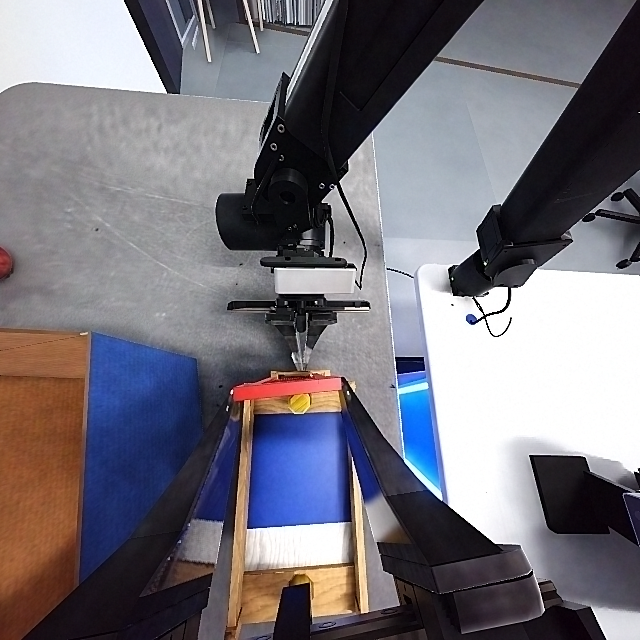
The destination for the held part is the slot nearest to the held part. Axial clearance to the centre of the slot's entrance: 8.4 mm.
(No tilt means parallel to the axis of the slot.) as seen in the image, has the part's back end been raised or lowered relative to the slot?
it's been lowered.
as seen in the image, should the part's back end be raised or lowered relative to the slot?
it should be raised.
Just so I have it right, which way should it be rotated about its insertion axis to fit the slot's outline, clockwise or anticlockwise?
Clockwise
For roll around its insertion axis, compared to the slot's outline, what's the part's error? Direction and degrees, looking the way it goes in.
Counterclockwise 4°
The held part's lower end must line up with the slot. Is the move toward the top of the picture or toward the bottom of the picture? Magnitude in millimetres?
Up, 1.4 mm
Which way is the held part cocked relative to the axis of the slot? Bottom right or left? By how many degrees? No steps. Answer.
Left, 1 degree
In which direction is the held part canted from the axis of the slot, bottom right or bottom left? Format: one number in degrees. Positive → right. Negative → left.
-1
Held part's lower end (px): [293, 378]
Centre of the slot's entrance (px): [300, 377]
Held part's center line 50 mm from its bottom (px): [292, 382]
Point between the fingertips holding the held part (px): [289, 388]
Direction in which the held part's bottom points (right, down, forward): [-0.09, 0.21, 0.97]
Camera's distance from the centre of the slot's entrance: 23.1 cm
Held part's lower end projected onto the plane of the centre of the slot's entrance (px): [294, 378]
